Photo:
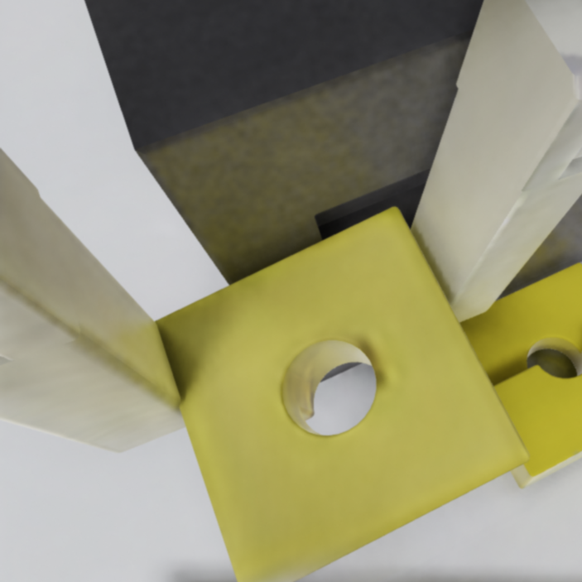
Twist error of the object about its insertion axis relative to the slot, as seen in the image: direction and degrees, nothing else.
counterclockwise 8°
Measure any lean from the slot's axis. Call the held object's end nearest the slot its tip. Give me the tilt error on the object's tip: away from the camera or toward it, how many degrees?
Toward the camera, 7°
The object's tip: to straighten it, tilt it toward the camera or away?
Away, by 7°.
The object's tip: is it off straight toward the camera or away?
Toward, by 7°.
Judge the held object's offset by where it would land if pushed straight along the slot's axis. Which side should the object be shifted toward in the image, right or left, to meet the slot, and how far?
Right, 33.9 mm
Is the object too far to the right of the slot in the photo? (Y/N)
N
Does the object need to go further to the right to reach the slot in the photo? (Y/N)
Y
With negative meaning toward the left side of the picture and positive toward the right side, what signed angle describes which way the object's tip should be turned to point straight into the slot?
-2°
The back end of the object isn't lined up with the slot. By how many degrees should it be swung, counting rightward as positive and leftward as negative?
+2°
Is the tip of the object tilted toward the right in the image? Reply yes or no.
yes
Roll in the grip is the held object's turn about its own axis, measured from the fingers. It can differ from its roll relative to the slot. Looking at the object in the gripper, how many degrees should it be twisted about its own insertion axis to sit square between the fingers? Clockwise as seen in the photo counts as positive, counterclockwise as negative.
15°
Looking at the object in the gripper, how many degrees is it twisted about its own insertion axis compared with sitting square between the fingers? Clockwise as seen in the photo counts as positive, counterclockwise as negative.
-15°
